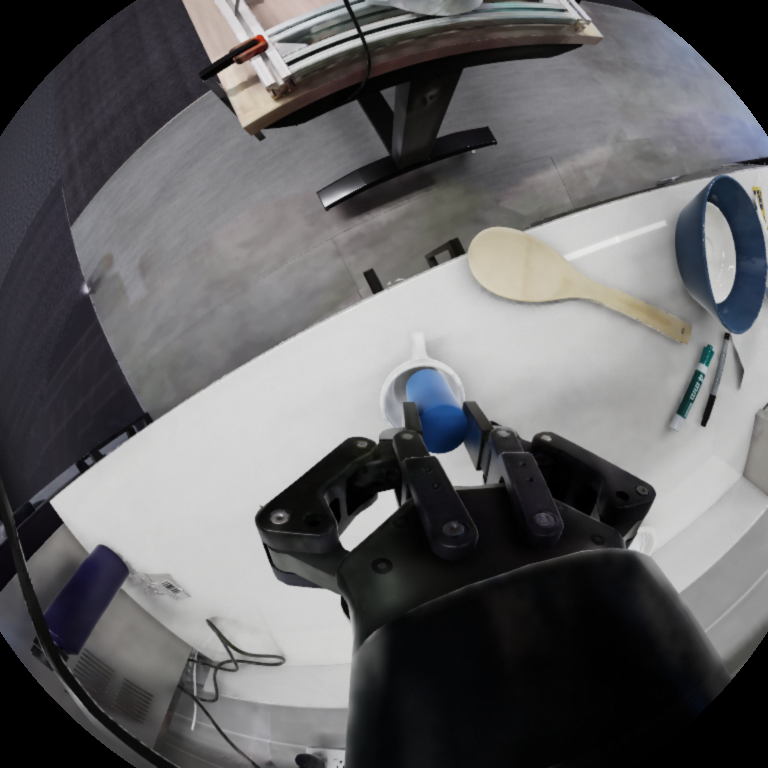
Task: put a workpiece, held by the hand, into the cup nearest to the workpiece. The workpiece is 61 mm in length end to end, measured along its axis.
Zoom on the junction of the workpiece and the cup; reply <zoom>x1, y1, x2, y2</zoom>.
<zoom>340, 320, 510, 490</zoom>
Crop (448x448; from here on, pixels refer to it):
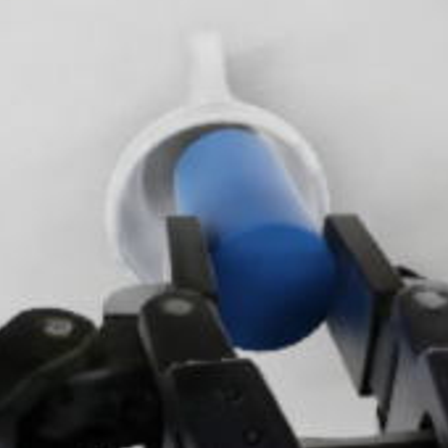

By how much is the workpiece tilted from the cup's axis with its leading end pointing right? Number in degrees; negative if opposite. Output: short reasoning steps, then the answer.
Leading end at (228, 182)
50 mm back along its center line: (259, 266)
If it were straight, that would be at (256, 262)
The difference has a component of 1.6 px right
At about 4.79 px/mm, that's 1.6 / 4.79 = 0.3 mm
Its back end leans asin(0.3 / 50) = 0° that way
So: 0

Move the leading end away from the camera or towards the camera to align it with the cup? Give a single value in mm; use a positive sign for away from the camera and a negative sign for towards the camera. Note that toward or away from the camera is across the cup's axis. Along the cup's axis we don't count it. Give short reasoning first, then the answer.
Leading end at (228, 182), cup at (220, 221)
Gap along the axis ≈ 5.3 mm
Pushed straight in, it lands at (226, 175)
Its miss has a component of 42.2 px towards the camera
Scale that way ≈ 3.41 px/mm
Offset = 42.2 / 3.41 = 12.4 mm
So: 12.4
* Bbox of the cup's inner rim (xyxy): [119, 123, 319, 310]
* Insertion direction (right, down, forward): [0.01, -0.32, 0.95]
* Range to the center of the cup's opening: 22.9 cm
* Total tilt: 1°
